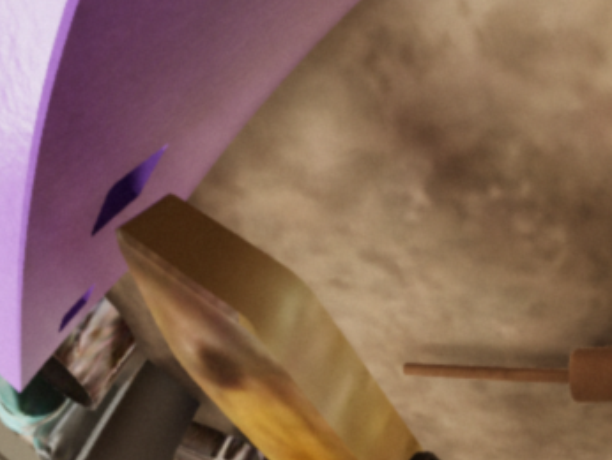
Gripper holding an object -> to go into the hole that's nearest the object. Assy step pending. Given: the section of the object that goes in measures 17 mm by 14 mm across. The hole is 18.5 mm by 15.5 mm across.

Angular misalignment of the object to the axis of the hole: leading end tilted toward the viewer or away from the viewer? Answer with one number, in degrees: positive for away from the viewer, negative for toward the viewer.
0
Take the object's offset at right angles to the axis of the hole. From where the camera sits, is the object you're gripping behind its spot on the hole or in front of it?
In front
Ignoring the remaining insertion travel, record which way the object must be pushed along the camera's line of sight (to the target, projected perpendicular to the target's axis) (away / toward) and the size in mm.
Away, 4 mm
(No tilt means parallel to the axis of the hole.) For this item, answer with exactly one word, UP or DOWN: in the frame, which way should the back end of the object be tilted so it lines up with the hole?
UP
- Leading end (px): (140, 211)
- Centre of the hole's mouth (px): (126, 192)
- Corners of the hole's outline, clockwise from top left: (109, 187), (169, 142), (138, 195), (89, 239)
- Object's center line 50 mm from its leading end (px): (308, 415)
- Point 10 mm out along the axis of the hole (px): (163, 227)
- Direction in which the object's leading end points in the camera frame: [-0.58, -0.76, -0.31]
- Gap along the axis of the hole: 5 mm
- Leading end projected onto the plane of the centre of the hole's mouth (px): (120, 191)
